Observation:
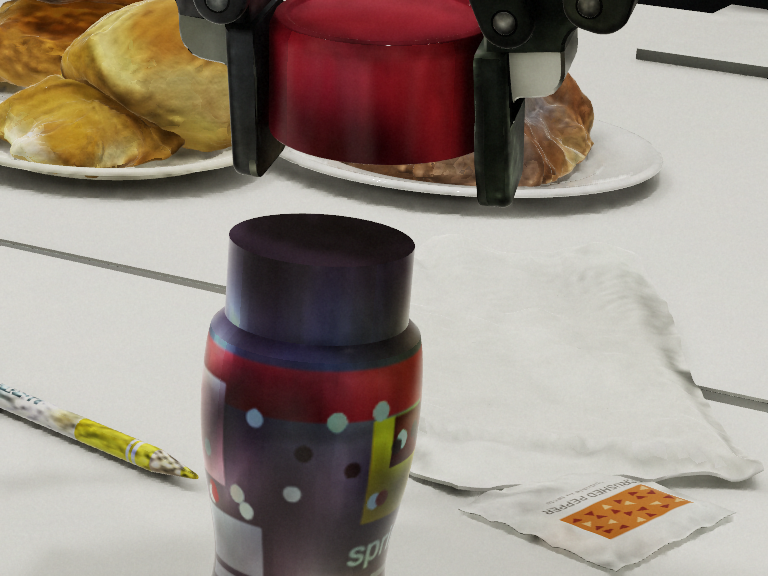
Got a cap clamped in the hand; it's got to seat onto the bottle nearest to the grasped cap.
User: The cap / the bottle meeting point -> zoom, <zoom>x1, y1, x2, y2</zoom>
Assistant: <zoom>210, 0, 640, 430</zoom>
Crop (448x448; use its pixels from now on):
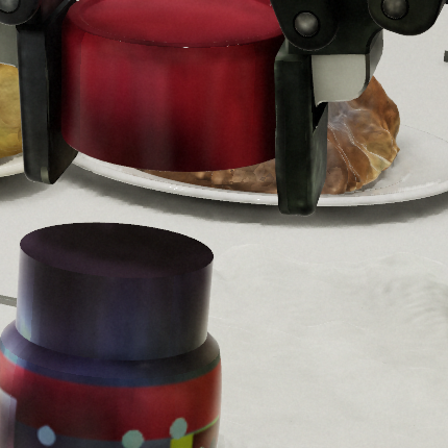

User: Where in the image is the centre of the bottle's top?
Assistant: (116,247)

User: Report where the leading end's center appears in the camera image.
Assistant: (179,133)

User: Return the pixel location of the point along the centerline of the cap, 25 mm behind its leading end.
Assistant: (183,23)

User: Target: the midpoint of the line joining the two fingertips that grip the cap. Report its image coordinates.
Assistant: (173,191)

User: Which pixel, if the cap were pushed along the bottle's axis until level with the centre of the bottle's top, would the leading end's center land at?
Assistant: (173,229)

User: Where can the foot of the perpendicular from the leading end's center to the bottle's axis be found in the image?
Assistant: (122,148)

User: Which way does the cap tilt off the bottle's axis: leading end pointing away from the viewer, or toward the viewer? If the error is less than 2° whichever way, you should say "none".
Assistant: away

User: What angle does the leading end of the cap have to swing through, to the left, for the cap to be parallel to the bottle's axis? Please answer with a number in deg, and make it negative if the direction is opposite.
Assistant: 2

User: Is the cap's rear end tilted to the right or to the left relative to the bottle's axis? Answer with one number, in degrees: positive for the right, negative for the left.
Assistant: -2

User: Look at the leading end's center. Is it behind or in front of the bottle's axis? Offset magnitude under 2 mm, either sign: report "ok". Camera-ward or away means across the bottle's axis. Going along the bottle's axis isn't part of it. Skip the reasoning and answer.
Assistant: behind

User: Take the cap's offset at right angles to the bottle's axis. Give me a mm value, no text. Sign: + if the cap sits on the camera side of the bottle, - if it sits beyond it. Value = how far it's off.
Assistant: -17.3

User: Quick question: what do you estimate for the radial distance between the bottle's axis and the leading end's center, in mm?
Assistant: 21.1 mm
